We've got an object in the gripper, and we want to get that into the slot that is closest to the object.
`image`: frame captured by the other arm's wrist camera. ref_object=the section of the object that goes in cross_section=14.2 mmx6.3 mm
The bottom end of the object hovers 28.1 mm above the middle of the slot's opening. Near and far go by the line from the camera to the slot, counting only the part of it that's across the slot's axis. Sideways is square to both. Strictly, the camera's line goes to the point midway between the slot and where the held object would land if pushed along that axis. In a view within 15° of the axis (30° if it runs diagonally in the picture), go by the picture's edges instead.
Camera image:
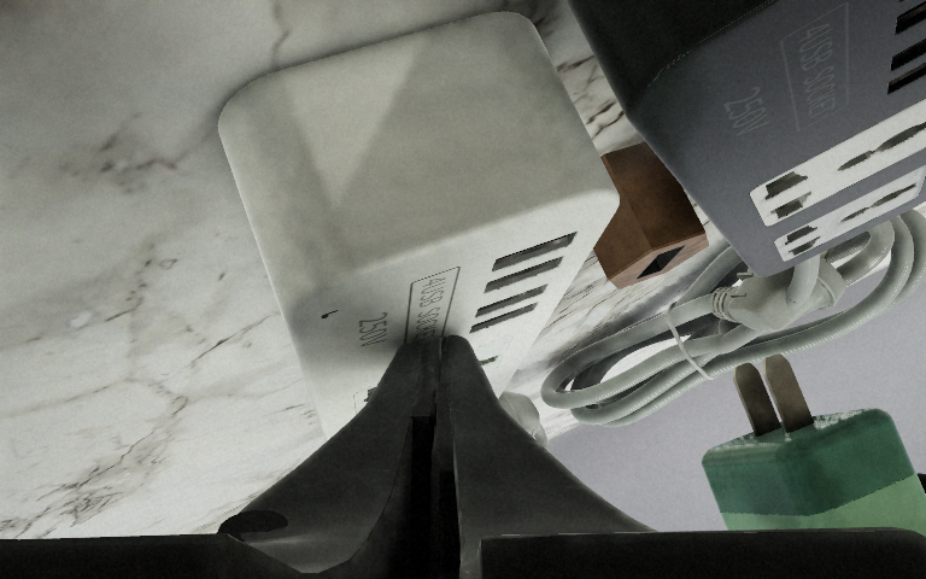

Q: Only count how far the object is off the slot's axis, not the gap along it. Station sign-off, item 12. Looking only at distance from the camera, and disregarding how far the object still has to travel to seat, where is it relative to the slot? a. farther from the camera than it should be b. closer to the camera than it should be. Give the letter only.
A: a
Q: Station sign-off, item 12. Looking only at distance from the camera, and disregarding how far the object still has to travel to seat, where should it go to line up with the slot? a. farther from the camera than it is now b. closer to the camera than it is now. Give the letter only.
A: b
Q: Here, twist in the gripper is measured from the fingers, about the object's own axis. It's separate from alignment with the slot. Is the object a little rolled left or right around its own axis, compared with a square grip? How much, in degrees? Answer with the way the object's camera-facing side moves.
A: Right, 1.2°
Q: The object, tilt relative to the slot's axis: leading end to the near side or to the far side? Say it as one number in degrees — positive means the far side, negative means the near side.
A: -5.8
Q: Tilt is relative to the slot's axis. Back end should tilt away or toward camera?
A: toward
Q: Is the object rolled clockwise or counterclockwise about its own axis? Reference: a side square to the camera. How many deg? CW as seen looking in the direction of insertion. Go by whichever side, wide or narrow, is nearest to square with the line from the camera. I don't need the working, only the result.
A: Clockwise, 30.7°
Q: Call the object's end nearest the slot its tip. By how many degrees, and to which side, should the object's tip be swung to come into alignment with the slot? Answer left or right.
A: 5.1 degrees, left
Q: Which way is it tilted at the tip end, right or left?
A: right
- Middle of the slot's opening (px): (660, 262)
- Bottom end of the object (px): (755, 360)
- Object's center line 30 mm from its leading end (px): (809, 492)
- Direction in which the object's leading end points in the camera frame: [-0.33, -0.93, 0.16]
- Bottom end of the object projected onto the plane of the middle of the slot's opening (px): (697, 249)
